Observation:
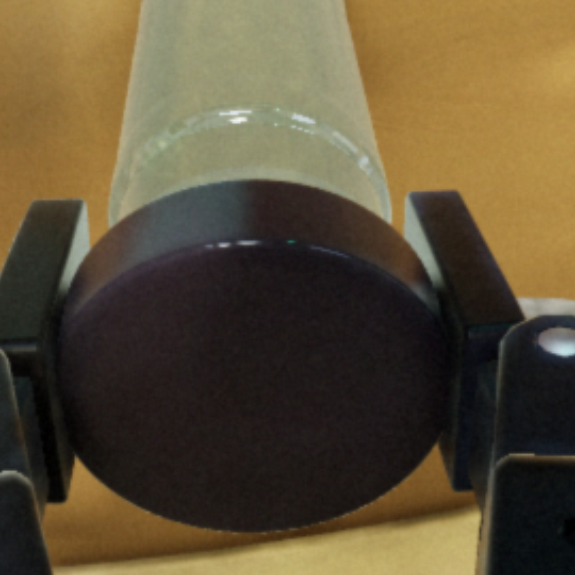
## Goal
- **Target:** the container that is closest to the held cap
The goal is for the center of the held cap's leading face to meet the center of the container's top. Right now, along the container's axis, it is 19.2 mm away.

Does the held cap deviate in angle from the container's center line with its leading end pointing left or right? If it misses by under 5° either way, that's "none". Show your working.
Leading end at x=251, y=338
10 mm back along its center line: x=254, y=396
If it were straight, that would be at x=254, y=402
The difference has a component of 0.0 px left
At about 9.17 px/mm, that's 0.0 / 9.17 = 0.0 mm
Its tail end leans asin(0.0 / 10) = 0° that way
So: none

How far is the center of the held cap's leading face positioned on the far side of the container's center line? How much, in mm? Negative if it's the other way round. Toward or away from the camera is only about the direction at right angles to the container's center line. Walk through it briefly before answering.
Leading end at x=251, y=338, container at x=252, y=280
Gap along the axis ≈ 19.2 mm
Pushed straight on, it lands at x=247, y=236
Its miss has a component of 45.1 px toward the camera
Scale that way ≈ 5.63 px/mm
Offset = 45.1 / 5.63 = 8.0 mm
So: -8.0

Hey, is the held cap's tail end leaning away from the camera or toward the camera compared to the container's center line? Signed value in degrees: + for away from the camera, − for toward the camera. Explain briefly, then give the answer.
If it were straight, the held cap would be seen about 45° from end-on
It's seen about 40° from end-on
Its tail end leans 45 - 40 = 5° toward the camera, so its leading end points away from the camera
So: -5

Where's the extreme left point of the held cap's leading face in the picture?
x=65, y=342

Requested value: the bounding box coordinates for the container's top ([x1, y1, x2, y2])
[114, 168, 392, 374]

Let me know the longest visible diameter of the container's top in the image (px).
279

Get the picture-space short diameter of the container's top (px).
206

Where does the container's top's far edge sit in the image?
x=256, y=376

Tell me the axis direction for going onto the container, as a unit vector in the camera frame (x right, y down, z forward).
[-0.08, -0.49, 0.87]

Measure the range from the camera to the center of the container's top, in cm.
13.8 cm
